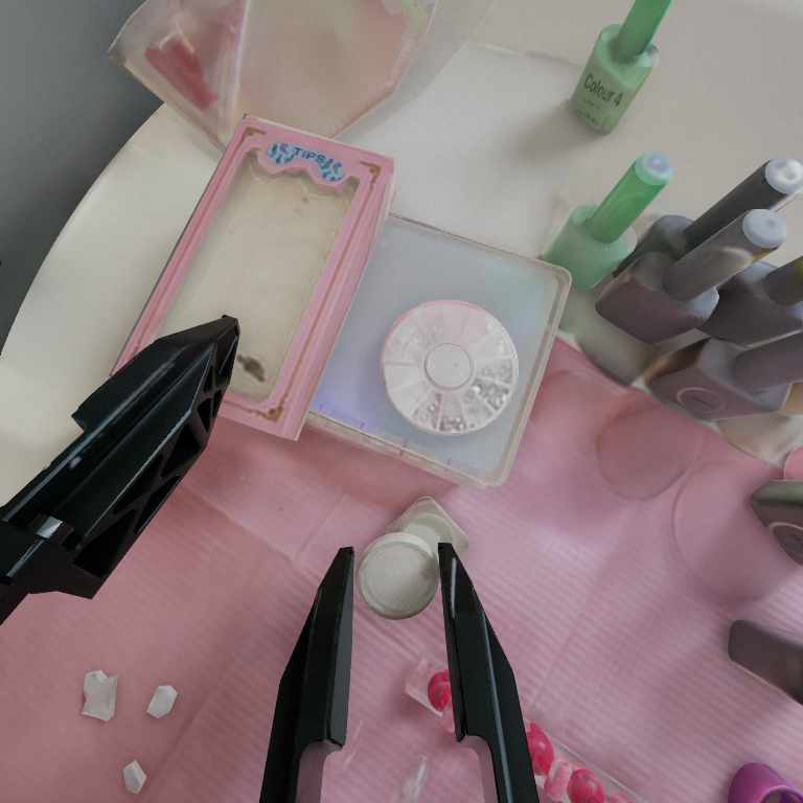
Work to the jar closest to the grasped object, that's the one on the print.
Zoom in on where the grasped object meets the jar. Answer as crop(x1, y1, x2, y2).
crop(280, 430, 510, 660)
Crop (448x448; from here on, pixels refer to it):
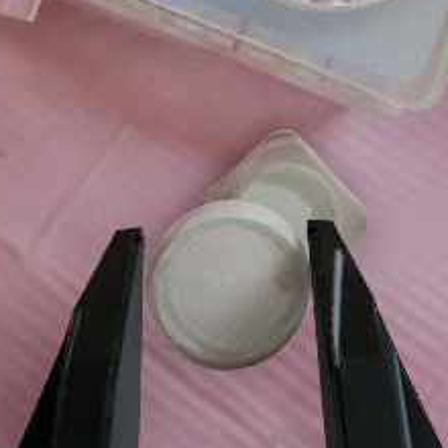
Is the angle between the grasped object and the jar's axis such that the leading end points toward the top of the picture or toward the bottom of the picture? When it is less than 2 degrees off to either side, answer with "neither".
up
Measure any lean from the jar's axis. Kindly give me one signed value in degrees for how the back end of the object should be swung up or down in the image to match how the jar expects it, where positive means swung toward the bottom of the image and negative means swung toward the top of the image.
-10°
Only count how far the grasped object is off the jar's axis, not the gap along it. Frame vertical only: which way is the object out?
Toward the bottom
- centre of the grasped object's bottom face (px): [229, 276]
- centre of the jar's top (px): [283, 223]
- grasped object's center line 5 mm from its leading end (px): [229, 289]
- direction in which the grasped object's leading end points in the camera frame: [0.01, -0.01, 1.00]
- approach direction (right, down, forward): [0.01, 0.17, 0.98]
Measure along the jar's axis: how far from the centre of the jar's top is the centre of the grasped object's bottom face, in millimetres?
Unclear when looking along the axis: probably 15 to 32 mm. A side view would settle it.
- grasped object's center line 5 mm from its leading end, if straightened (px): [229, 284]
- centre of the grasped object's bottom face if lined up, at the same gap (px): [289, 243]
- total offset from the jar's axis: 13 mm
